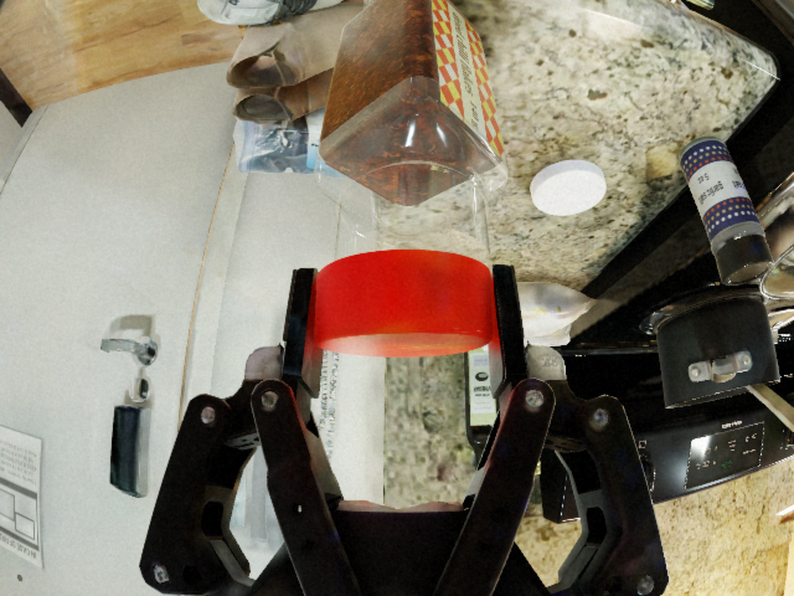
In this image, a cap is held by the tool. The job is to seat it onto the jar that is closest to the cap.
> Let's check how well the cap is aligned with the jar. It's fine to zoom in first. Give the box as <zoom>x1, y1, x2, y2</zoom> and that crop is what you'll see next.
<zoom>260, 120, 560, 420</zoom>
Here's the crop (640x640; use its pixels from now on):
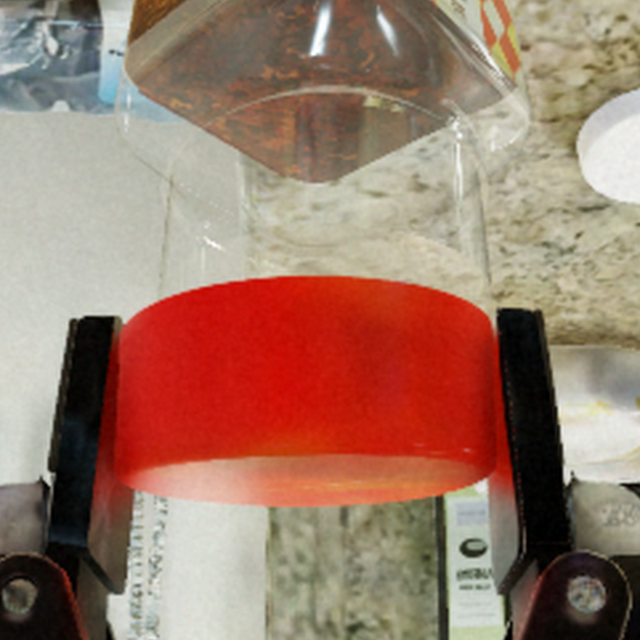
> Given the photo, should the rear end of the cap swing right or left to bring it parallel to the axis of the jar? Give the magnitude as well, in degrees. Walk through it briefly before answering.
Leading end at [306, 340]
20 mm back along its center line: [307, 471]
If it were straight, that would be at [306, 468]
The difference has a component of 1.0 px right
At about 6.92 px/mm, that's 1.0 / 6.92 = 0.1 mm
Its rear end leans asin(0.1 / 20) = 0° that way
Answer: 0 degrees
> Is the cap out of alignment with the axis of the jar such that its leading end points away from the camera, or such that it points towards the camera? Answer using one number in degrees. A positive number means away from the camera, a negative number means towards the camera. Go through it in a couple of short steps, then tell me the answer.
If it were straight, the cap would be seen about 66° from end-on
It's seen about 72° from end-on
Its rear end leans 72 - 66 = 6° away from the camera, so its leading end points towards the camera
Answer: -6
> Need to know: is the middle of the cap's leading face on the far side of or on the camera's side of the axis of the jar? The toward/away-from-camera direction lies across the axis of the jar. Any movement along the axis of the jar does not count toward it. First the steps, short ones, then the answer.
Leading end at [306, 340], jar at [324, 313]
Gap along the axis ≈ 3.5 mm
Pushed straight on, it lands at [306, 319]
Its miss has a component of 6.3 px away from the camera
Scale that way ≈ 2.82 px/mm
Offset = 6.3 / 2.82 = 2.2 mm
Answer: Far side
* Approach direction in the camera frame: [0.01, -0.93, 0.36]
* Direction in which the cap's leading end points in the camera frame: [0.00, -0.97, 0.26]
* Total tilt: 6 degrees
